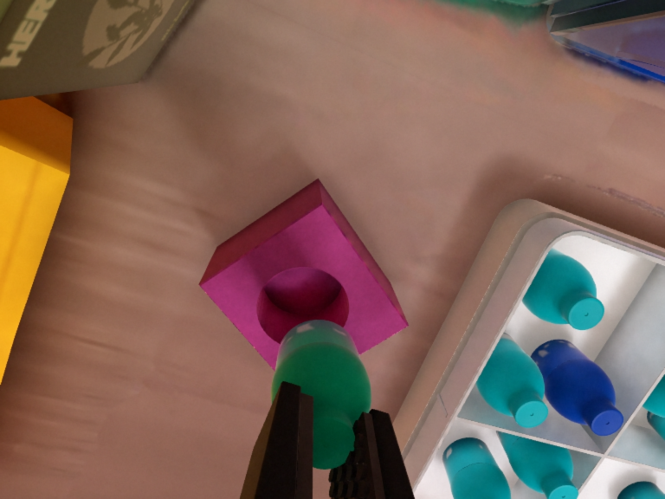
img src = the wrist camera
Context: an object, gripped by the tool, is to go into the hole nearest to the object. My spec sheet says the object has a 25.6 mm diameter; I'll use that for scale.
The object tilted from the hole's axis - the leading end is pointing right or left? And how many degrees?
left, 1°

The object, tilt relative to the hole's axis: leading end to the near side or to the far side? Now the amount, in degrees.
far side, 6°

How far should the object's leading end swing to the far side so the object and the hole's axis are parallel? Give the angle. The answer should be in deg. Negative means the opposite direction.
-6

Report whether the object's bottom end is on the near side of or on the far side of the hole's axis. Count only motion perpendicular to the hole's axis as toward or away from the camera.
far side

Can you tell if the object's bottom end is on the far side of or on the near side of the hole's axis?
far side
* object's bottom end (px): (317, 355)
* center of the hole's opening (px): (303, 309)
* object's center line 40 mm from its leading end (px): (326, 442)
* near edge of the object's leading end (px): (316, 318)
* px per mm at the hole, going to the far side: 2.6
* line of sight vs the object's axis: 28°
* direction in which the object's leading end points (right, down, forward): [-0.08, -0.25, 0.97]
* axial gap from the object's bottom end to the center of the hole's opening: 21.8 mm
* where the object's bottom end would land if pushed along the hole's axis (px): (315, 318)
